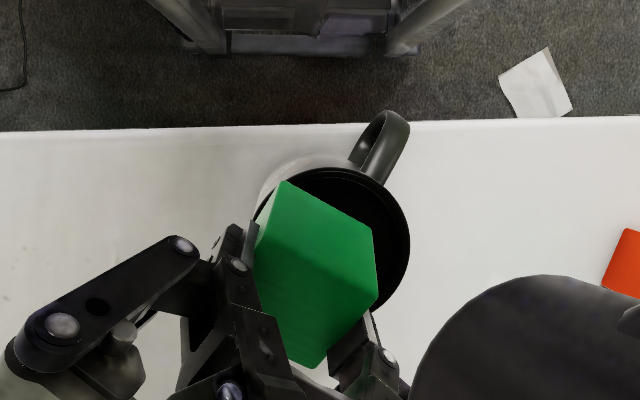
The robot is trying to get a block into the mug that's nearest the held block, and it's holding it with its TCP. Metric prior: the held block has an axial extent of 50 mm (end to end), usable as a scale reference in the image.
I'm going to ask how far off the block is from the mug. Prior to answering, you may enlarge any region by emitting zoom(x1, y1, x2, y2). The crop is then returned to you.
zoom(130, 50, 480, 400)
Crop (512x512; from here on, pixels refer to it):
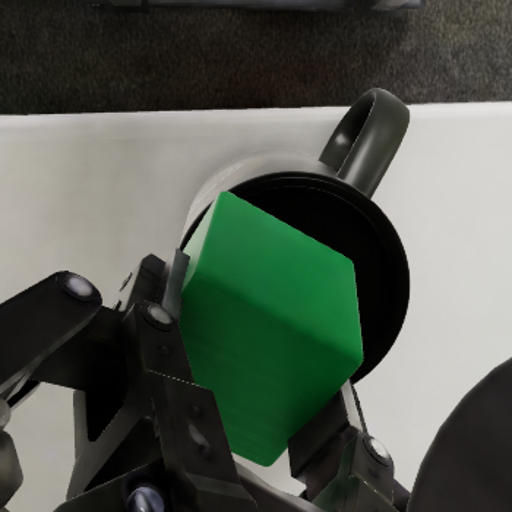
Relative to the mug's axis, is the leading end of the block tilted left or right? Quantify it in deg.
right, 10 deg
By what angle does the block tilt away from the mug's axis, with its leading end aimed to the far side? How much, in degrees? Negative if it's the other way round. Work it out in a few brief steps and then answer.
Leading end at (252, 278)
50 mm back along its center line: (235, 383)
If it were straight, that would be at (257, 332)
The difference has a component of 48.7 px to the far side
At about 3.62 px/mm, that's 48.7 / 3.62 = 13.5 mm
Its back end leans asin(13.5 / 50) = 16° that way, so its leading end points to the near side
Answer: -16
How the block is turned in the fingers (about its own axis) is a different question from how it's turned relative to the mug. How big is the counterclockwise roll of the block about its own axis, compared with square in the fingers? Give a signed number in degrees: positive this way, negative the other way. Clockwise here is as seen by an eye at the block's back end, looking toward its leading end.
6
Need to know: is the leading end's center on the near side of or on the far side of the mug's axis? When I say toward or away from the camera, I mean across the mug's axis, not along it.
near side
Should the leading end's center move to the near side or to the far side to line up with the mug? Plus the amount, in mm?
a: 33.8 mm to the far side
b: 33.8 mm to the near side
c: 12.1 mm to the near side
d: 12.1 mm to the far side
d
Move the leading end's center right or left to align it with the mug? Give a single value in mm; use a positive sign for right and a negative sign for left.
12.8
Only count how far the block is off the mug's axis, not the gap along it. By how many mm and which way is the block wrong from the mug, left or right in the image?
12.8 mm left
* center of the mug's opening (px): (292, 293)
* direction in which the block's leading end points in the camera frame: [0.05, -0.47, 0.88]
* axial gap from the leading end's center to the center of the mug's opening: 12.3 mm
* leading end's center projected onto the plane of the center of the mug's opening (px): (251, 269)
